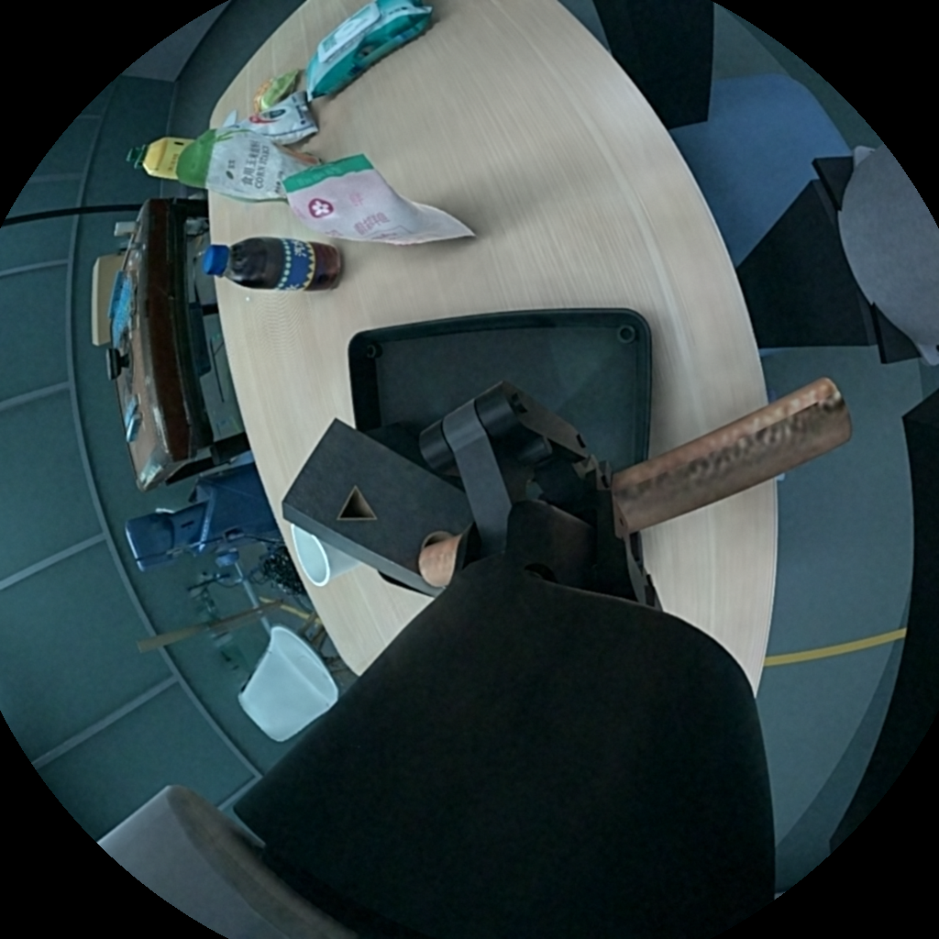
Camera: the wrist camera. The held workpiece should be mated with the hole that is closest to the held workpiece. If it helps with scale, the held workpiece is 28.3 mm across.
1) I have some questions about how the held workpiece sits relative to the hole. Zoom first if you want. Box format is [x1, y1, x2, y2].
[370, 490, 490, 610]
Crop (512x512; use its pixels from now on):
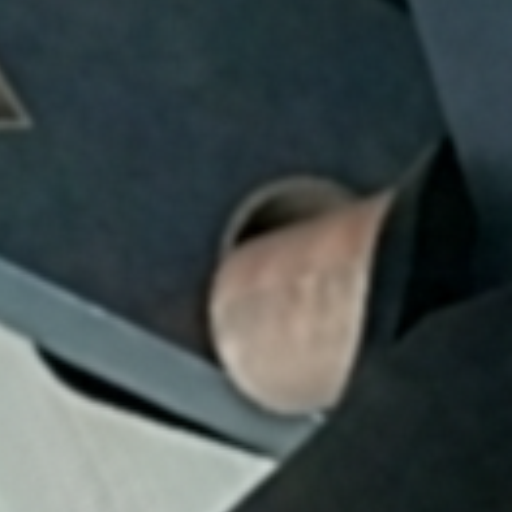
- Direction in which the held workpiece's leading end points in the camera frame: [-0.71, 0.37, 0.59]
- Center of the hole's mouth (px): (311, 272)
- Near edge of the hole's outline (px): (235, 298)

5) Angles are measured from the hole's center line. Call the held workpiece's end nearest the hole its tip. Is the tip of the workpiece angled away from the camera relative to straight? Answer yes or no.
no
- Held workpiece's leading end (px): (277, 326)
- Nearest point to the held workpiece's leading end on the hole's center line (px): (348, 258)
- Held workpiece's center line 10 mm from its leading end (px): (320, 313)
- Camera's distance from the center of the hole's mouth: 26.4 cm

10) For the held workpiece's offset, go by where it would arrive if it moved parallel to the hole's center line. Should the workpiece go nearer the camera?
No

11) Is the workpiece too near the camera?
Yes
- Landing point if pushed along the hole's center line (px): (244, 336)
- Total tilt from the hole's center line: 20°
